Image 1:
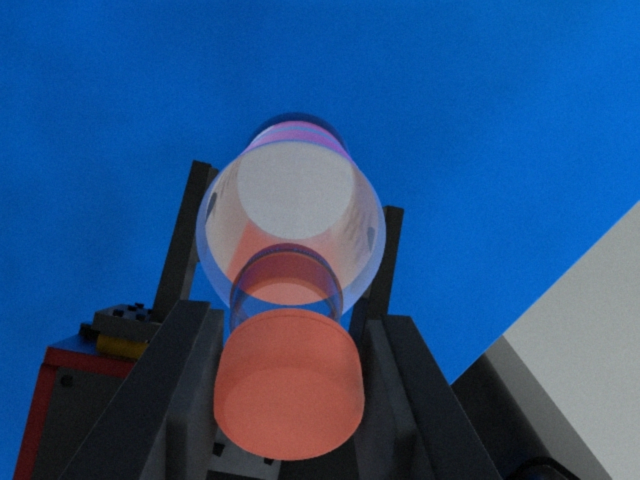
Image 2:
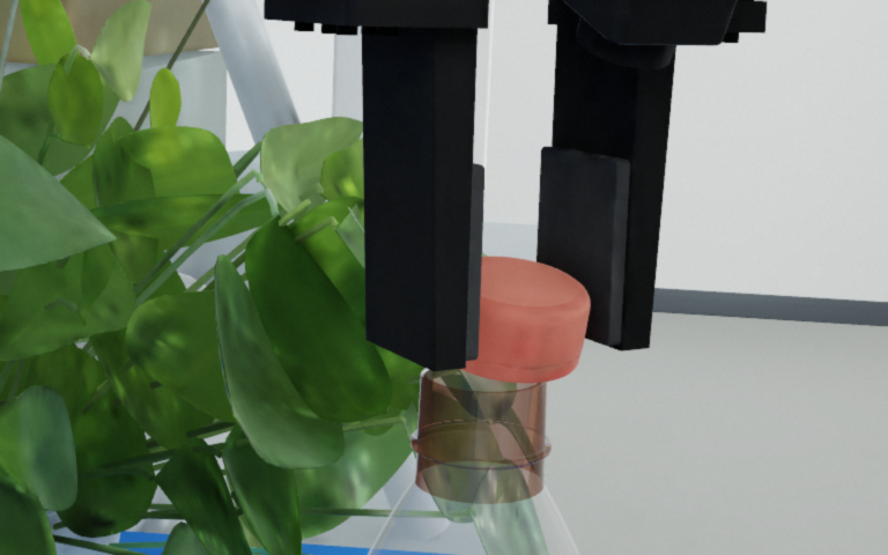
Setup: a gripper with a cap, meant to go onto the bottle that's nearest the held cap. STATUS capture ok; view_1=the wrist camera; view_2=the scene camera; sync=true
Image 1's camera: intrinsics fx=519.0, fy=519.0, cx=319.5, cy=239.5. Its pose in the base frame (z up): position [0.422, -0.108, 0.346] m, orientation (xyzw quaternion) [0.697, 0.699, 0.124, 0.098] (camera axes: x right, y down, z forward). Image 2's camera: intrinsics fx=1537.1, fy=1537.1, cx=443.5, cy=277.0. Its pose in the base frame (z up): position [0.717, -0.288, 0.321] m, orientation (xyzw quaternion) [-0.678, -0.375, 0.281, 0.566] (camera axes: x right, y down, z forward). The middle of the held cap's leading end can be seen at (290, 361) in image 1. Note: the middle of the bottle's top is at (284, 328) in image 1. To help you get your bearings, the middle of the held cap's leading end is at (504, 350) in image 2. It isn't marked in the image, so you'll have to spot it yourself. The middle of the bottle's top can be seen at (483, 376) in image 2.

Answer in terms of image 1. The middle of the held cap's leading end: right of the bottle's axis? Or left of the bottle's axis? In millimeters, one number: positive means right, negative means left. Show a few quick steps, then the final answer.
Leading end at (290, 361), bottle at (284, 328)
Gap along the axis ≈ 6.1 mm
Pushed straight on, it lands at (291, 346)
Its miss has a component of 7.4 px right
Scale that way ≈ 4.41 px/mm
Offset = 7.4 / 4.41 = 1.7 mm
=> 1.7

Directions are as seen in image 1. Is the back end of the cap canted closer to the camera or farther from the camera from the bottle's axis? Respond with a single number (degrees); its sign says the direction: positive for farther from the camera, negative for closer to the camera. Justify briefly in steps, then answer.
If it were straight, the cap would be seen about 31° from end-on
It's seen about 43° from end-on
Its back end leans 43 - 31 = 12° farther from the camera, so its leading end points closer to the camera
=> 12

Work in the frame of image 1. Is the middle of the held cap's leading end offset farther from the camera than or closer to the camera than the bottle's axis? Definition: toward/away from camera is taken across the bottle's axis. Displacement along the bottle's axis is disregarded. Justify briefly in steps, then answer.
Image 1: leading end at (290, 361), bottle at (284, 328)
Image 2: leading end at (504, 350), bottle at (483, 376)
Let g be the gap along the axis, d the offset away from image 1's camera, and s the offset to the right in image 1
s ≈ 1.7 mm
In image 1 it looks 6.8 mm out along the axis: 0.47 g + 0.88 d - 0.01 s = 6.8
In image 2 it looks 5.2 mm out along the axis: 0.97 g - 0.22 d + 0.14 s = 5.2
Solving: g = 6.1 mm, d = 4.5 mm
=> farther

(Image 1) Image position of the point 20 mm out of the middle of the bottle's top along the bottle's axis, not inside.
(281, 379)

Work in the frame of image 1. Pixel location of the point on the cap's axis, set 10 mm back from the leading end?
(288, 395)

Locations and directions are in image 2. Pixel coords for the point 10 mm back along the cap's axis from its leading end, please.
(512, 304)

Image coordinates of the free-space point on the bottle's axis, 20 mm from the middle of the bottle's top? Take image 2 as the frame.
(488, 278)

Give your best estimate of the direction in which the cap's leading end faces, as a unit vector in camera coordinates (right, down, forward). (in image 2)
[-0.13, 0.92, 0.37]

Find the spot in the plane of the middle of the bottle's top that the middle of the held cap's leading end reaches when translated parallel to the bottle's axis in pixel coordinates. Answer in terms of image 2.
(503, 380)
